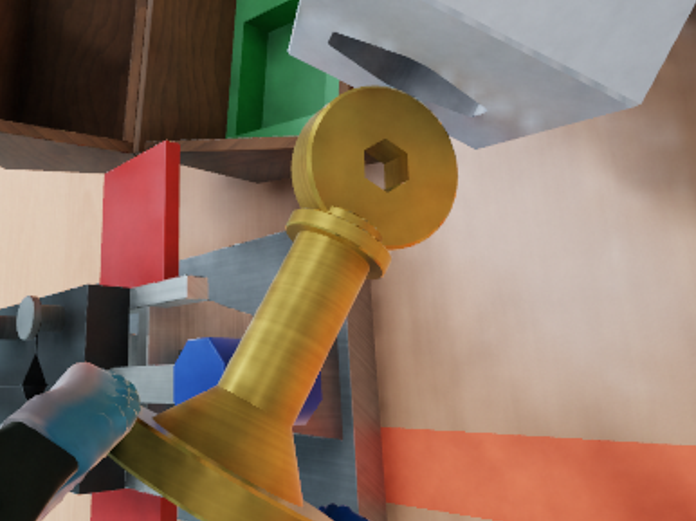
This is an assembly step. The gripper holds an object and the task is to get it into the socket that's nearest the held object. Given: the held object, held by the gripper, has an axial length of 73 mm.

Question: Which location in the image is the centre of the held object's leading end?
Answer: (408, 106)
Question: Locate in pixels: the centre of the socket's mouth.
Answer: (404, 75)
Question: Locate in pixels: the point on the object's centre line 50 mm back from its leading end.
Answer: (278, 358)
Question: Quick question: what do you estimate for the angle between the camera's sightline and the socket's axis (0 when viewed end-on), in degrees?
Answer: 73°
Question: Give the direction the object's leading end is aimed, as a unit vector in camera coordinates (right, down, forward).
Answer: [0.48, -0.84, 0.26]
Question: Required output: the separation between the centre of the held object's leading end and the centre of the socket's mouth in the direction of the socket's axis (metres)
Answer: 0.0044 m
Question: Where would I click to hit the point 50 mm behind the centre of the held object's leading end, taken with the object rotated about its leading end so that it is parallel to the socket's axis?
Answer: (277, 354)
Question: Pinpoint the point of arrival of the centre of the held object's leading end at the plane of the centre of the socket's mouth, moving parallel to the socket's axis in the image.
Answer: (419, 84)
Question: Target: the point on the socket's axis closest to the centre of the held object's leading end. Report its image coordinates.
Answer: (392, 98)
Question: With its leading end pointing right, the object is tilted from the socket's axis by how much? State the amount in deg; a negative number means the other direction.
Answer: 0
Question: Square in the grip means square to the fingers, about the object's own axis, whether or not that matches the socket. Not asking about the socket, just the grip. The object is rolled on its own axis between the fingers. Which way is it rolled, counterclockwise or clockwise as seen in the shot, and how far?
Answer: Counterclockwise, 9°
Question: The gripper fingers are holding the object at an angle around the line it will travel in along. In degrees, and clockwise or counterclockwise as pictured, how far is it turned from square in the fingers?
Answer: 9 degrees, counterclockwise
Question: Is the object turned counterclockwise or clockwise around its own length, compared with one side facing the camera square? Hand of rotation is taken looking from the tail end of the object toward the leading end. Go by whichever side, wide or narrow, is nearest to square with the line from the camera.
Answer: Clockwise
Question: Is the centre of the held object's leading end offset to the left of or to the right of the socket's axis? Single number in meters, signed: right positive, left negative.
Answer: 0.0030
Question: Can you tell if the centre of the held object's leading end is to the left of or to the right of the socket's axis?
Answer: Right
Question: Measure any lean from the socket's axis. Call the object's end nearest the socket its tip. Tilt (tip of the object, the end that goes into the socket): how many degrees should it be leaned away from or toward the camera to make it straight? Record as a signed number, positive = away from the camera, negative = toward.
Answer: -17°
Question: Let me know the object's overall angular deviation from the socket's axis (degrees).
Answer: 17°
